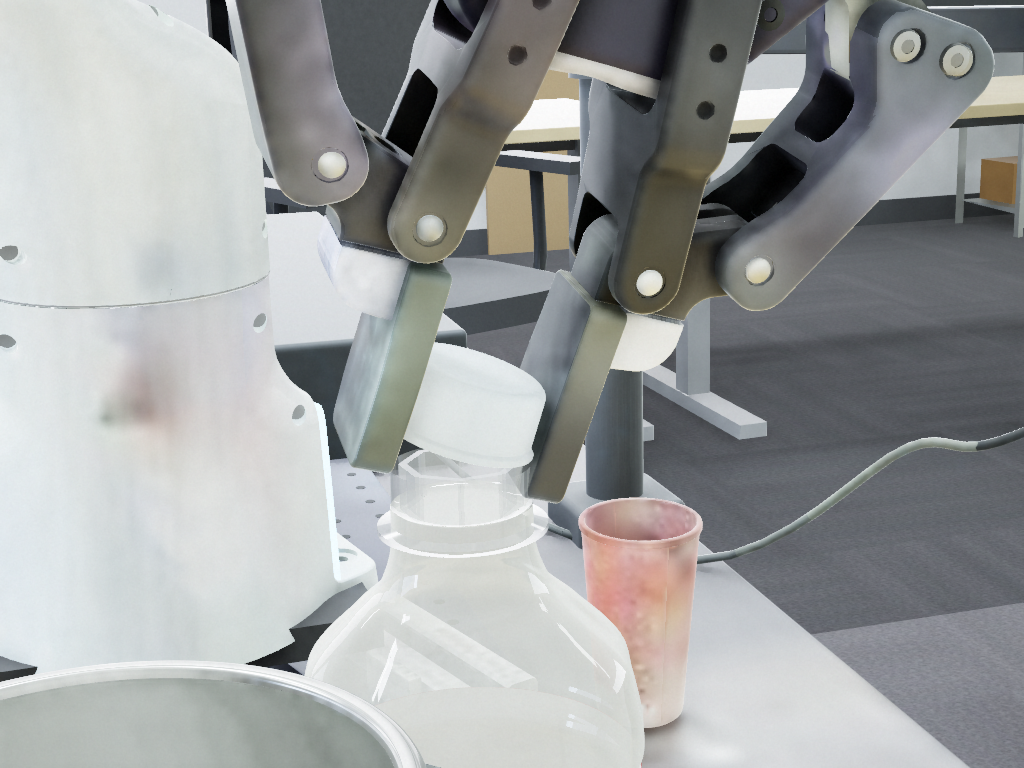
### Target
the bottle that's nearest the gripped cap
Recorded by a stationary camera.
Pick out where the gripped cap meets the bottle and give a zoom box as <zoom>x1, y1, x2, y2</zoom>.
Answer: <zoom>300, 290, 570, 560</zoom>
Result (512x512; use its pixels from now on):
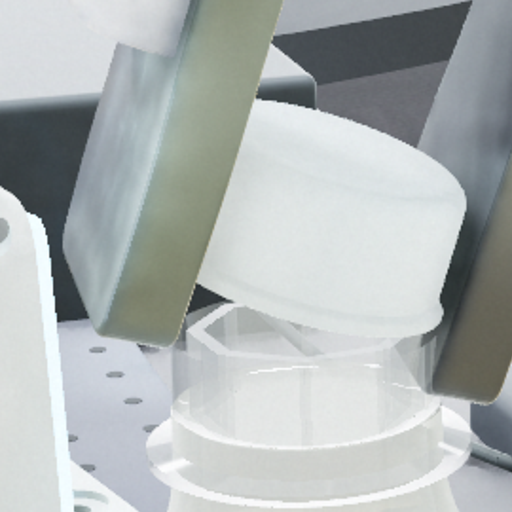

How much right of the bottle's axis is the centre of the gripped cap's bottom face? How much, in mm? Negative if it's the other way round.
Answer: -0.8

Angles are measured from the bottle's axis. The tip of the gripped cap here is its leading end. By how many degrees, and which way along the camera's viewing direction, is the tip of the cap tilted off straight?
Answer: 3° away from the camera

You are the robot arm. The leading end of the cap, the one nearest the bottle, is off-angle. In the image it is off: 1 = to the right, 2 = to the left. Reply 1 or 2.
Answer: 2

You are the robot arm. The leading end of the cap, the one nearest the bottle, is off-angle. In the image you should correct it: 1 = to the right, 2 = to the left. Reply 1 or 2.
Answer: 1

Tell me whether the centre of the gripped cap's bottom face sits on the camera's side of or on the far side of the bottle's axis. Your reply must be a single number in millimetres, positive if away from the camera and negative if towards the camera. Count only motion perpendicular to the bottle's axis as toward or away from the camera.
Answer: 0.3
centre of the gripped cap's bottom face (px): (293, 270)
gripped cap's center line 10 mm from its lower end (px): (325, 172)
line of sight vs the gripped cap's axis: 72 degrees
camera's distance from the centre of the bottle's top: 27.7 cm
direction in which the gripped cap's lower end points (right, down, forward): [-0.30, 0.92, 0.27]
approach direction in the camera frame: [0.03, 0.97, 0.25]
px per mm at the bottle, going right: 10.8
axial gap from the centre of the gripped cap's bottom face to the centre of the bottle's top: 5.3 mm
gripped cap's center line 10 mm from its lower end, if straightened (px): (289, 166)
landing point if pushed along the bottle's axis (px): (296, 325)
